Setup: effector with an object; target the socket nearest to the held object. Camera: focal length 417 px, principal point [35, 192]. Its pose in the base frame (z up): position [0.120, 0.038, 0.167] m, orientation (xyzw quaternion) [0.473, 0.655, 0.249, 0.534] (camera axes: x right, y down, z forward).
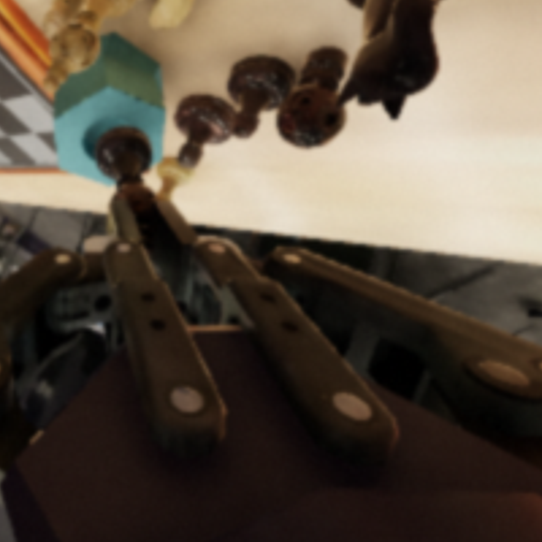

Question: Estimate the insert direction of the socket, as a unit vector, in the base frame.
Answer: [0.46, -0.37, -0.81]
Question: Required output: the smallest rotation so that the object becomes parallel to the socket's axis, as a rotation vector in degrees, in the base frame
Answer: [0, 2, 0]
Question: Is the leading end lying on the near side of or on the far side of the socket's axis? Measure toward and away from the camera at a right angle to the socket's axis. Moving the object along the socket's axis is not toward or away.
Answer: Near side
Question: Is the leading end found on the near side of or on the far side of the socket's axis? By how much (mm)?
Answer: Near side, 4.8 mm
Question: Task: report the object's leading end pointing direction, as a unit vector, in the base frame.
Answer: [0.48, -0.38, -0.79]
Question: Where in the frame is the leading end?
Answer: [122, 149]
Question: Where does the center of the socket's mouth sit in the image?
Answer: [109, 141]
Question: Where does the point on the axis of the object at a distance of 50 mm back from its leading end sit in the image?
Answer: [136, 220]
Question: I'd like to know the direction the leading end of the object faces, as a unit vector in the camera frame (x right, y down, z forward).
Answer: [0.04, -0.65, 0.76]
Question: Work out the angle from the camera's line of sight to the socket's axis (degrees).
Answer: 35.6 deg
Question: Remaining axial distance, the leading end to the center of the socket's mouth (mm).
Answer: 15.2 mm
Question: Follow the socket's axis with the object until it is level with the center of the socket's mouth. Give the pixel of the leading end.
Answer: [119, 132]
